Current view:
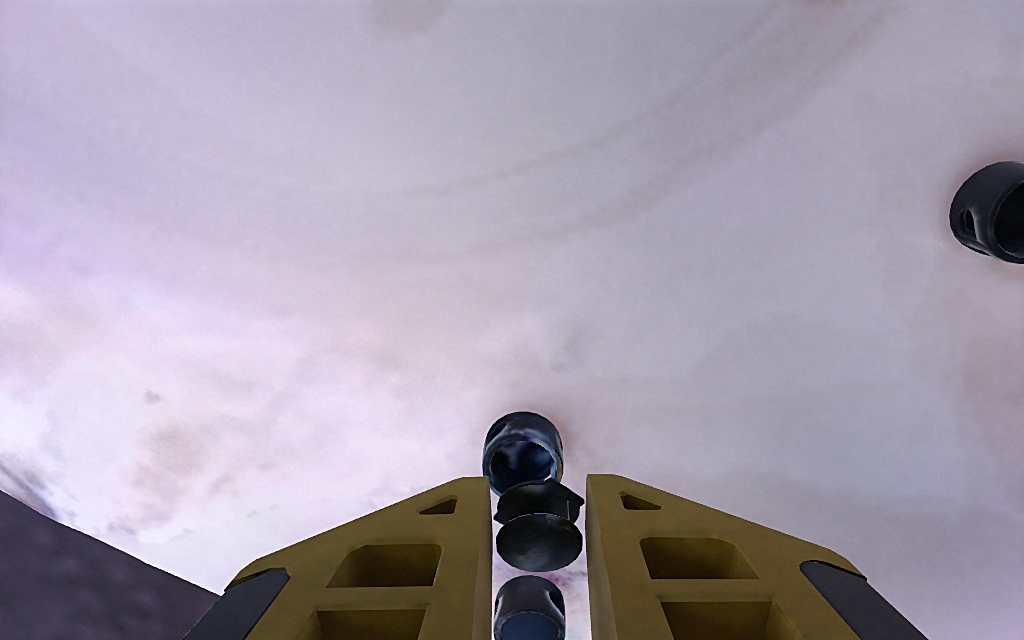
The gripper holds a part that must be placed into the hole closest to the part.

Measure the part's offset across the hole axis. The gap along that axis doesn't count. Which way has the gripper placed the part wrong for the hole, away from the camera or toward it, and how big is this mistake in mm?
Toward the camera, 8.5 mm.
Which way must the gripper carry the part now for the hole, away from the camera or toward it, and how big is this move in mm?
Away from the camera, 8.5 mm.
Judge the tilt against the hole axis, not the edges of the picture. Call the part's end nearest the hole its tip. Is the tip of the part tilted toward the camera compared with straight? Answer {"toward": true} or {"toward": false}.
{"toward": true}
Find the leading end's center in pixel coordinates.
(538, 506)
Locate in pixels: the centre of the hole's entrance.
(522, 471)
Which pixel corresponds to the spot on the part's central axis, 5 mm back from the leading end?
(539, 533)
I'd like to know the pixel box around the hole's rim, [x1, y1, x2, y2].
[489, 442, 556, 499]
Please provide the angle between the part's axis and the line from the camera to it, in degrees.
53°
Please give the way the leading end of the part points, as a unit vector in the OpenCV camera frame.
[0.01, -0.59, 0.81]
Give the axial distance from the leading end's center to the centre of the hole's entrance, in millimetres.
21.9 mm
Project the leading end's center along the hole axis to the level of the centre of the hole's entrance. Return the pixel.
(537, 434)
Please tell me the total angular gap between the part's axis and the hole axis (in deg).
15°
